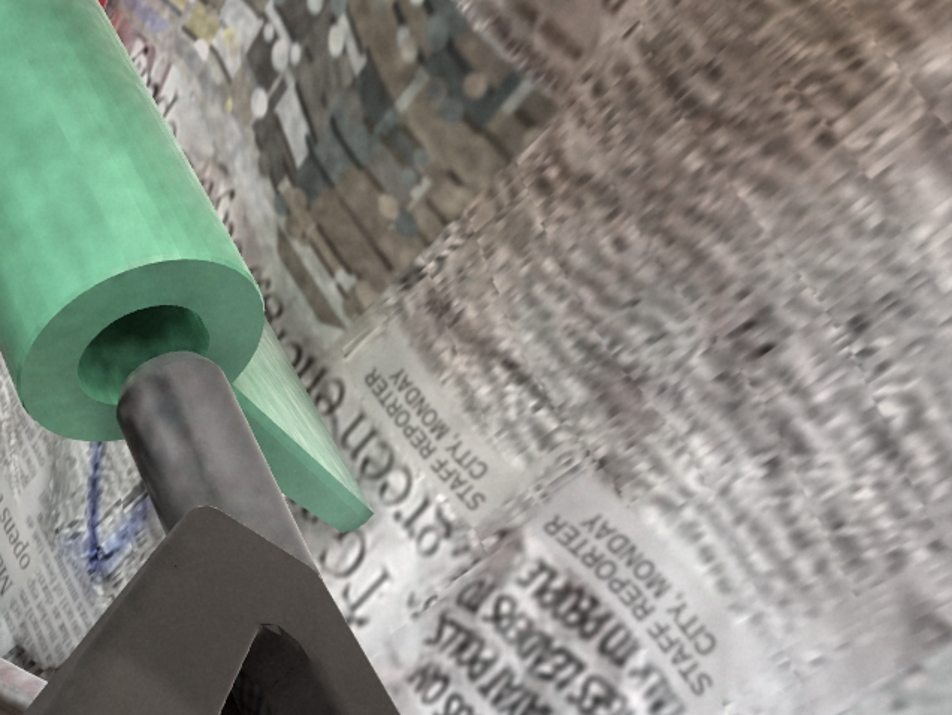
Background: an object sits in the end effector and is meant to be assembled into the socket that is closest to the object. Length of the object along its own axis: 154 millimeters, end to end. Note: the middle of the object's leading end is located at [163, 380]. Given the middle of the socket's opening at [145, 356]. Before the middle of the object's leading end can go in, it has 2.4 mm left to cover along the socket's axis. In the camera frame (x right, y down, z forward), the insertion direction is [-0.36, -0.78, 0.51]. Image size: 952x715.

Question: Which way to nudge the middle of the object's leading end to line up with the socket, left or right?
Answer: left

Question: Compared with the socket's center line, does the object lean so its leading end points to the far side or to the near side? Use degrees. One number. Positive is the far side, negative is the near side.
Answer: -3.9

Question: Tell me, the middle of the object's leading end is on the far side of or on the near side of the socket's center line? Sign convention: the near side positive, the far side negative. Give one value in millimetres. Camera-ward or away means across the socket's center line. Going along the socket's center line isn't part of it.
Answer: -2.1

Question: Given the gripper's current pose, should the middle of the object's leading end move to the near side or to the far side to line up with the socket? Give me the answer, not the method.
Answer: near side

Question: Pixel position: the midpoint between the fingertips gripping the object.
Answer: [216, 595]

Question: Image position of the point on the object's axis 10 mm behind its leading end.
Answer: [197, 454]

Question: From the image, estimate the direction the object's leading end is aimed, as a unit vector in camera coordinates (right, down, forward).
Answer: [-0.36, -0.82, 0.45]

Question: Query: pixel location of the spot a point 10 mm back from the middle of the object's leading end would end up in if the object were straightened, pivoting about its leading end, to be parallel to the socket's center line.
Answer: [197, 450]

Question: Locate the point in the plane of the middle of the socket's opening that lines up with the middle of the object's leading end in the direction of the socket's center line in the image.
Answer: [156, 364]
